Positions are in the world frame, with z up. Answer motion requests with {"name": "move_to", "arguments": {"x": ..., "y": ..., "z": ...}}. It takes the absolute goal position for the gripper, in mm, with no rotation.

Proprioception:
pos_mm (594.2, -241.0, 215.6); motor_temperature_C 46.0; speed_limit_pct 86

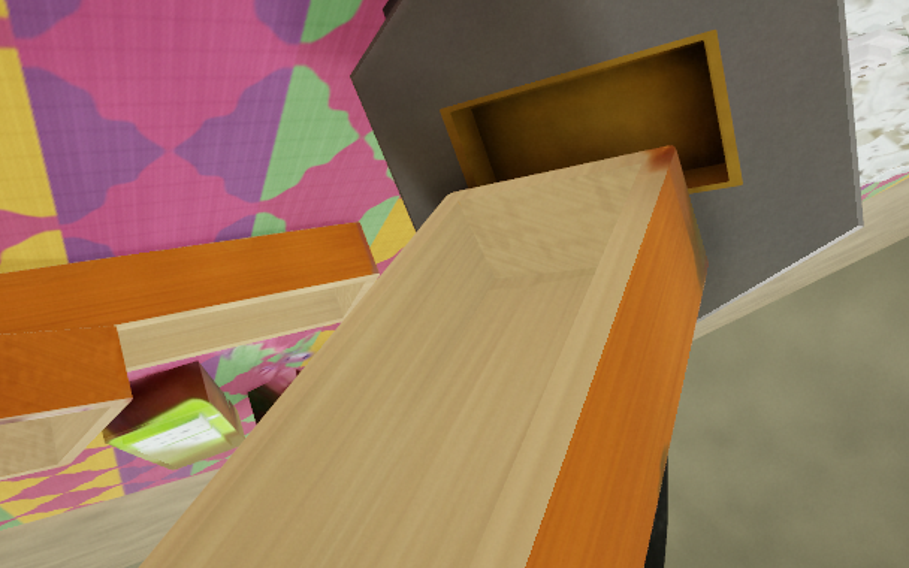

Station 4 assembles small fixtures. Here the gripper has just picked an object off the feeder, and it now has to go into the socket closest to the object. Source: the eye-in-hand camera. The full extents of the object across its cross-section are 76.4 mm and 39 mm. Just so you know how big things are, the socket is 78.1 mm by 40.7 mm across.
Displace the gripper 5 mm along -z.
{"name": "move_to", "arguments": {"x": 594.2, "y": -241.0, "z": 210.6}}
